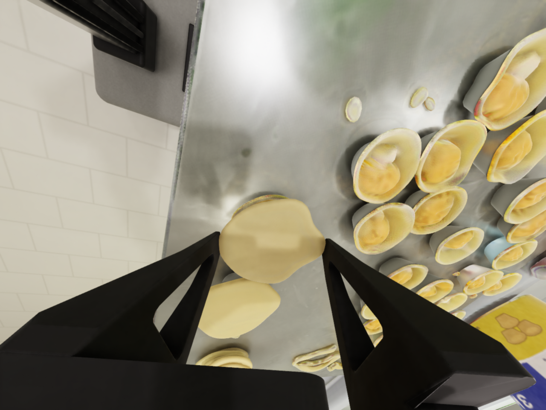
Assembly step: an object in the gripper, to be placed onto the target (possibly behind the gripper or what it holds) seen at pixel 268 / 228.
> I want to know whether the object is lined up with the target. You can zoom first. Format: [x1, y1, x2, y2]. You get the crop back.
[240, 140, 400, 300]
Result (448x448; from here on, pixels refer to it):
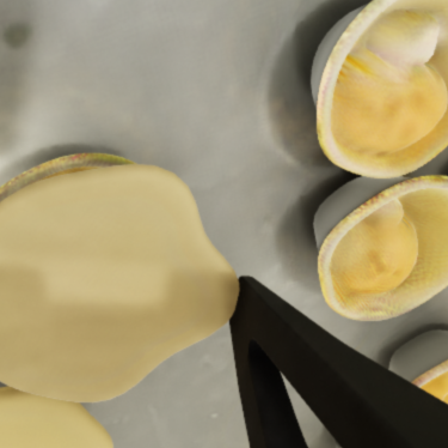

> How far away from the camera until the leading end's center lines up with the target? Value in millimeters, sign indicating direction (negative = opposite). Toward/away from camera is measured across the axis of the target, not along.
-2.7

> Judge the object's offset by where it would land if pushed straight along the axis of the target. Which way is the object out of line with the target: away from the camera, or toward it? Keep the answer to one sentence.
It is out of line away from the camera.

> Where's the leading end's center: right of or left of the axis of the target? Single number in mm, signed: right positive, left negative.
+2.4

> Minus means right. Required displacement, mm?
2.4 mm

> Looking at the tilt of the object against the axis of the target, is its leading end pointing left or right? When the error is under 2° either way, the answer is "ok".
right

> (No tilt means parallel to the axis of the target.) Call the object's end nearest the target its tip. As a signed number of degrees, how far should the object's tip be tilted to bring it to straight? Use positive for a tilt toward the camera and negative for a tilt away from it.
+2.7°

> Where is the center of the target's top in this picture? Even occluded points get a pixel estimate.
(79, 246)

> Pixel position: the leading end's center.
(96, 275)

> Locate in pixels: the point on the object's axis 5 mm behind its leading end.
(96, 289)

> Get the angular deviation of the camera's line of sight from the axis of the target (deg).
38.0°

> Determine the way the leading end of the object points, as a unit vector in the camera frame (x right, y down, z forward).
[0.03, -0.48, 0.87]

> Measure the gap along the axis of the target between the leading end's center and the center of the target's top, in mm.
9.4 mm

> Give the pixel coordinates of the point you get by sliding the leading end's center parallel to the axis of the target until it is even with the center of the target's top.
(90, 252)

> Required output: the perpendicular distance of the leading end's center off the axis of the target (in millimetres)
3.6 mm
